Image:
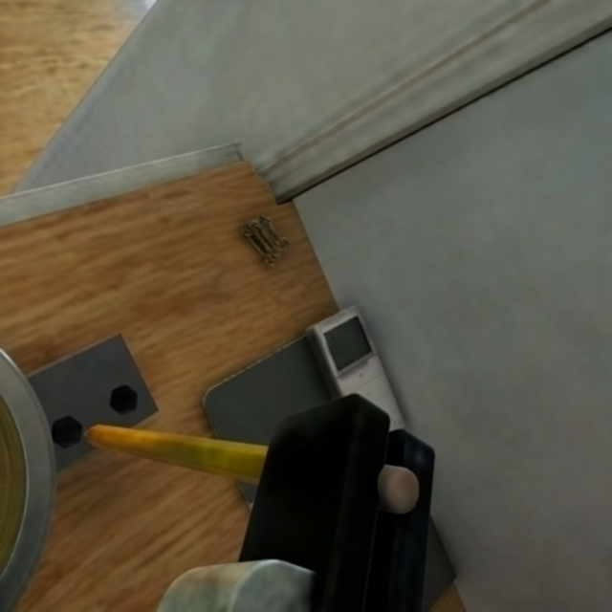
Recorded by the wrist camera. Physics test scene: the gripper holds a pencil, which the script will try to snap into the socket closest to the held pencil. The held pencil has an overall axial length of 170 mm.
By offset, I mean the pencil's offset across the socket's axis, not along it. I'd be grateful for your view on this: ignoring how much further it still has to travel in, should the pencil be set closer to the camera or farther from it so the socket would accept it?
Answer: farther
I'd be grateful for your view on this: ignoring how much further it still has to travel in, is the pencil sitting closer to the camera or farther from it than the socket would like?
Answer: closer
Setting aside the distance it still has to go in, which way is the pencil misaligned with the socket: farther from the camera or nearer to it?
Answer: Nearer
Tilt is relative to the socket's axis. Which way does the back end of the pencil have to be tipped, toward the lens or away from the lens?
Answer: Away from the lens
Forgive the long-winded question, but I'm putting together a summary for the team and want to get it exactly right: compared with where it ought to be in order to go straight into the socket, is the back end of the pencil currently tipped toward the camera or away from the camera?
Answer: Toward
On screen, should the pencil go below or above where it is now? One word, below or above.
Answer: above
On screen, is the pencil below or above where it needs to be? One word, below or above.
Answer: below
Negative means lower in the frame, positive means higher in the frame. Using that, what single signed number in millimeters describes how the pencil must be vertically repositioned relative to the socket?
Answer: +1 mm
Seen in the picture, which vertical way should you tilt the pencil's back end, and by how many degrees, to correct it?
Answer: Up, 4°
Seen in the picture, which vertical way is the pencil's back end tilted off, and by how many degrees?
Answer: Down, 4°
